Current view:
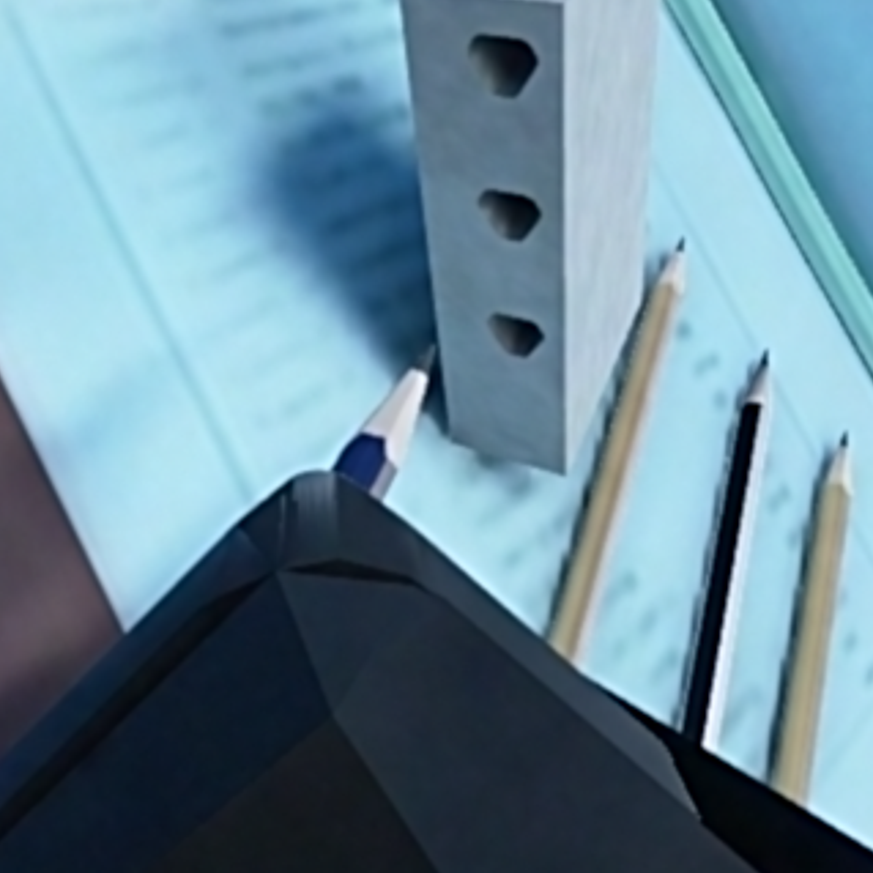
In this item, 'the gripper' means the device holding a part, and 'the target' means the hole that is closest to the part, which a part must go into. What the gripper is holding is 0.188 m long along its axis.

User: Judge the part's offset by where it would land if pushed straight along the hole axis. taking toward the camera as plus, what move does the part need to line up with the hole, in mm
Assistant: -1.6 mm
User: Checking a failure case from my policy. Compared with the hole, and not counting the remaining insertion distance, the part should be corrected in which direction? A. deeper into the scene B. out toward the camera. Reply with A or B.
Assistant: A
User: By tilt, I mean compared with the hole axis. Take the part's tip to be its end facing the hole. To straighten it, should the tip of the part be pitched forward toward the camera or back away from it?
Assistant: The tip should be pitched forward toward the camera.
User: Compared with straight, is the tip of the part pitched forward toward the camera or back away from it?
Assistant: The tip is pitched back away from the camera.
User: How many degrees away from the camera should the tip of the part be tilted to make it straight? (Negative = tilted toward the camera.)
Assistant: -4°
